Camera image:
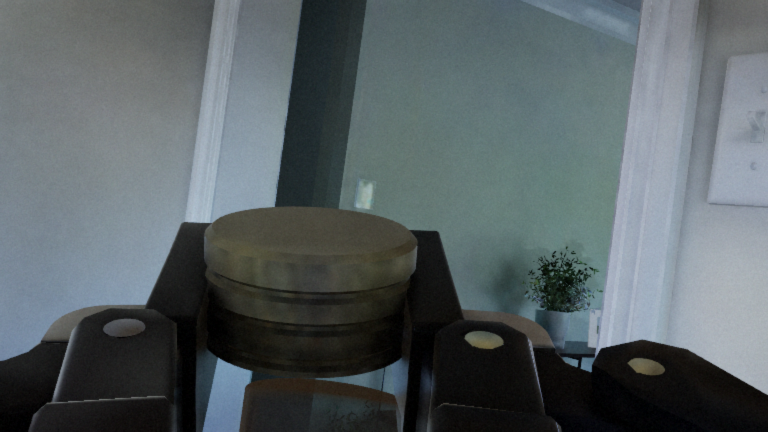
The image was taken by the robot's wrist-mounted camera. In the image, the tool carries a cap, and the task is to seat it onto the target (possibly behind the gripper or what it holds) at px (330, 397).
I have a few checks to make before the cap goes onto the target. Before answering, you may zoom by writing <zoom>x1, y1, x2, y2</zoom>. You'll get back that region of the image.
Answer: <zoom>90, 42, 480, 432</zoom>
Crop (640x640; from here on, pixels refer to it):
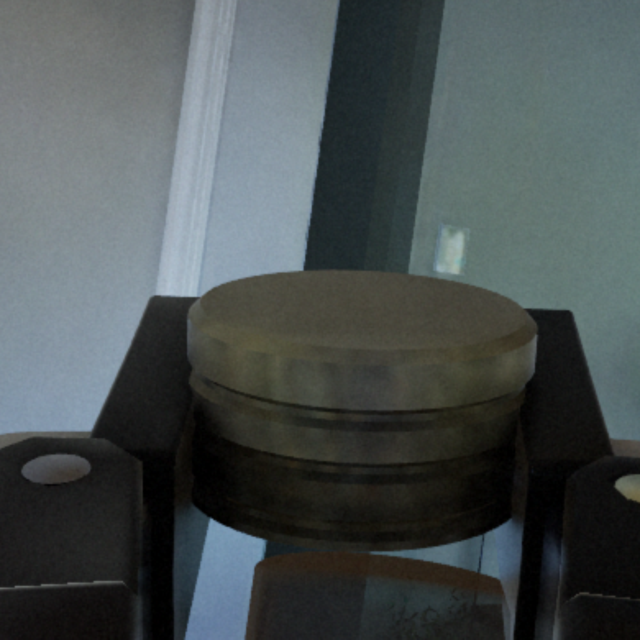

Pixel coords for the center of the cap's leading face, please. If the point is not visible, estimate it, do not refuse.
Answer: (356, 484)

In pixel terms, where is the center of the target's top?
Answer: (394, 582)

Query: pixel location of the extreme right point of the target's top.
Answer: (533, 599)

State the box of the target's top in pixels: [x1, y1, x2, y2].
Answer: [255, 551, 531, 620]

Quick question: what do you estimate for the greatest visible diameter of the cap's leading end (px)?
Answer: 339 px

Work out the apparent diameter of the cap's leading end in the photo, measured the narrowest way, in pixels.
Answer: 125 px

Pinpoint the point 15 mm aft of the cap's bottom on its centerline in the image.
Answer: (364, 326)

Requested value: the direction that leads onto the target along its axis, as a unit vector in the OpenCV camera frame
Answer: [-0.13, 0.99, -0.01]

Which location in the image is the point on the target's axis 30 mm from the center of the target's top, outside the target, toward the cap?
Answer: (438, 250)

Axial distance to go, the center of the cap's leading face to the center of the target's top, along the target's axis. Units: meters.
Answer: 0.0078 m

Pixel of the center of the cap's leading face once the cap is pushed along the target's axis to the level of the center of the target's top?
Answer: (345, 568)

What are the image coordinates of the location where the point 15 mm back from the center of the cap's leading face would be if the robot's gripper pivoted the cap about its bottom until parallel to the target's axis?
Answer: (378, 322)

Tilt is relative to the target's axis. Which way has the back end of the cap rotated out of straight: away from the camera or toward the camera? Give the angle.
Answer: Toward the camera, 13°

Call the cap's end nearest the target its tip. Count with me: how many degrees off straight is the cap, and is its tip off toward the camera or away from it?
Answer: 13 degrees, away from the camera.

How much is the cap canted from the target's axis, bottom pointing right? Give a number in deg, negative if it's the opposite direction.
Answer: +4

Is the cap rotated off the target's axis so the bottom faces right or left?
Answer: right

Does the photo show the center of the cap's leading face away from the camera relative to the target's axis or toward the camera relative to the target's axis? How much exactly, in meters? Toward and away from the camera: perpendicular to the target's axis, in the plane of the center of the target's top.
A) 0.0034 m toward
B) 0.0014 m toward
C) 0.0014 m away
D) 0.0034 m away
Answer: D

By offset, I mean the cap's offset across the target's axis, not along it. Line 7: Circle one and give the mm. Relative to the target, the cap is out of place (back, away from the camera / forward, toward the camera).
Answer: Back, away from the camera, 3.4 mm

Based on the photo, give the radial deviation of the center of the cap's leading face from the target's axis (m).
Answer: 0.0057 m
